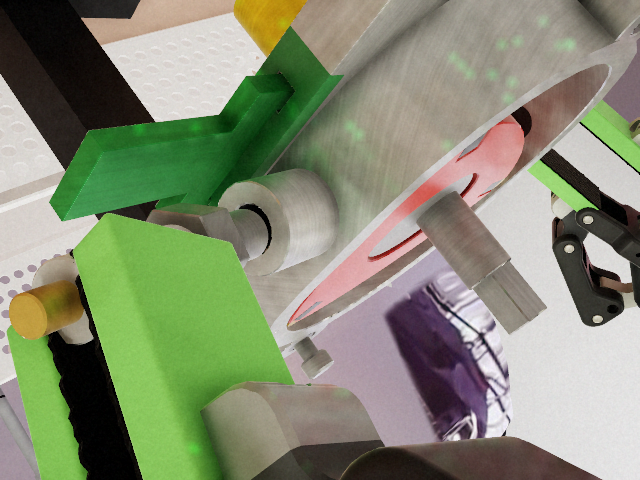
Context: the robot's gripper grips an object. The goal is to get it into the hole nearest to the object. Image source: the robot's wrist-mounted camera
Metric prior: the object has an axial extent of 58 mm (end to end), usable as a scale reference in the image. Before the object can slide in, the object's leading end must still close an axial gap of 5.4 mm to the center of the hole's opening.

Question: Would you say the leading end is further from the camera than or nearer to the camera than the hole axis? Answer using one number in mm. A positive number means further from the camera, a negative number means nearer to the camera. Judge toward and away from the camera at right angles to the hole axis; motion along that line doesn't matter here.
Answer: -3.6
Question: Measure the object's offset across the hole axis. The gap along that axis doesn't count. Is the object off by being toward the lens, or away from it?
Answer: Toward the lens, 3.6 mm.
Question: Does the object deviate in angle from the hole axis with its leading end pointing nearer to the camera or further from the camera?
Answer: Further
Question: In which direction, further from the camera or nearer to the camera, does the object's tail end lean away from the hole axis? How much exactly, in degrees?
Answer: Nearer, 15.1 degrees
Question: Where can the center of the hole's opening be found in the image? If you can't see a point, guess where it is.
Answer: [251, 229]
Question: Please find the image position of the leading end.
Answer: [246, 233]
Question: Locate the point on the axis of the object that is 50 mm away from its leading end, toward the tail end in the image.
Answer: [70, 300]
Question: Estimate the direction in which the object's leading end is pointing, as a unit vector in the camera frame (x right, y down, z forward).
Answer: [0.37, -0.18, 0.91]
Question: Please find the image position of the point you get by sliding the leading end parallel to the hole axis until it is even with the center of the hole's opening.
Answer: [264, 228]
